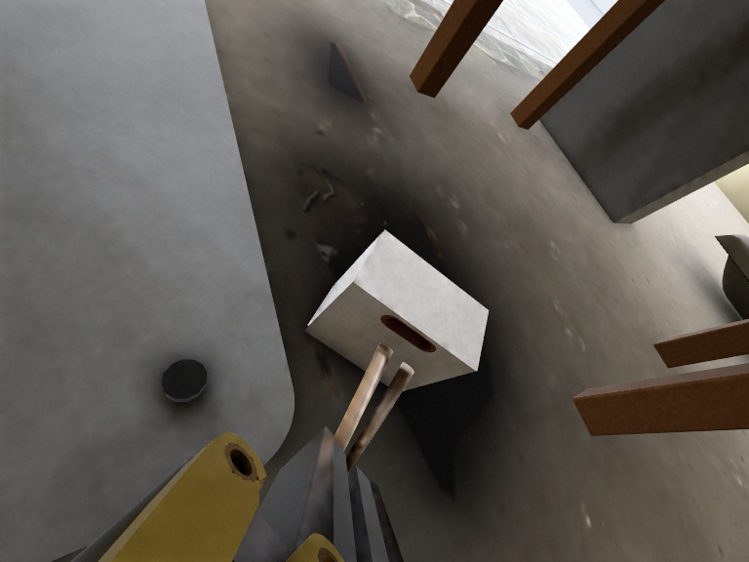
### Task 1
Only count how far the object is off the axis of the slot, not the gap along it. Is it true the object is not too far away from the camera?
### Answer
No
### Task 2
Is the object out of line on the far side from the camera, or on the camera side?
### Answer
On the far side from the camera, 1.9 mm.
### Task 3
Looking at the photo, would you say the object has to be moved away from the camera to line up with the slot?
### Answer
No
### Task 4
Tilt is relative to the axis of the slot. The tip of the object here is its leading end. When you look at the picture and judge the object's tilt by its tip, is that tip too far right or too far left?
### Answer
The tip is too far right.
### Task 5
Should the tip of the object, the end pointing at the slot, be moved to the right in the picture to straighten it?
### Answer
No
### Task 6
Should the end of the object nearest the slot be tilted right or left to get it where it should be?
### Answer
left
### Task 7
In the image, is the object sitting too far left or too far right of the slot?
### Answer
Left
